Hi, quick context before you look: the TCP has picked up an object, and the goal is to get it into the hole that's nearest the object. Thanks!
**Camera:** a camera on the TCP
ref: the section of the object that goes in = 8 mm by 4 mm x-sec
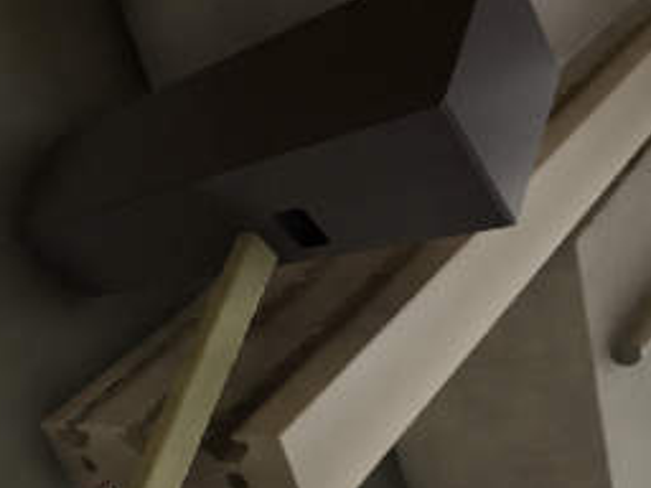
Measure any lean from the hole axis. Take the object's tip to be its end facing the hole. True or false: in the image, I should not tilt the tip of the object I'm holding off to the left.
False
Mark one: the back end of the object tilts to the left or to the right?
left
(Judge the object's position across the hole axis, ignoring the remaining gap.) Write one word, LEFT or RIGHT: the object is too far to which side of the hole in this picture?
LEFT
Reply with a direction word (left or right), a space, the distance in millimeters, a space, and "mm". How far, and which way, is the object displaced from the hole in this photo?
left 6.0 mm
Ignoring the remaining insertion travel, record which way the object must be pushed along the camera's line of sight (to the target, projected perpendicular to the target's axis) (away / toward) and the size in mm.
Toward, 3.8 mm
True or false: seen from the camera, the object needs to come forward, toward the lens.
True
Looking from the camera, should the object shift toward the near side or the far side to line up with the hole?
Near side
